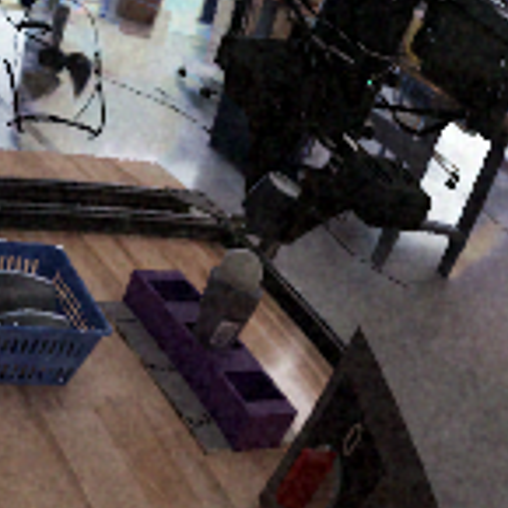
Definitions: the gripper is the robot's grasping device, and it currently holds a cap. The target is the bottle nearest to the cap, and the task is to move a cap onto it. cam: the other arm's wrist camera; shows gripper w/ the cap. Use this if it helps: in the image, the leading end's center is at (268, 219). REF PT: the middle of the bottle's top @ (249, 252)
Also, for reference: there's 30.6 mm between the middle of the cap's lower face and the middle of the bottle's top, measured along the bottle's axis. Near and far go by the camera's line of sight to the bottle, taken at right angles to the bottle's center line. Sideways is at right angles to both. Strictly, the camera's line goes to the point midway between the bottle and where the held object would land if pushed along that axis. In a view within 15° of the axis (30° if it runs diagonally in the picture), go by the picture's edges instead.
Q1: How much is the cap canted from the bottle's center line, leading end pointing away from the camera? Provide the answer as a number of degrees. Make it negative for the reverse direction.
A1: 5
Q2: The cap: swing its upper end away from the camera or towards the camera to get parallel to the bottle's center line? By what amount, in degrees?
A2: 5° away
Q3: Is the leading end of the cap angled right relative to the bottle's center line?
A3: no
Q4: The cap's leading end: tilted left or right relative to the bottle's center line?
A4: left
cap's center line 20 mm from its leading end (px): (279, 197)
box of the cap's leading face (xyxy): [241, 198, 294, 240]
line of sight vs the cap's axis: 66°
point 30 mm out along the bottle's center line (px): (262, 217)
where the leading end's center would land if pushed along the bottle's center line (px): (253, 254)
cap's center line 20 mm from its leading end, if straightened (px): (277, 194)
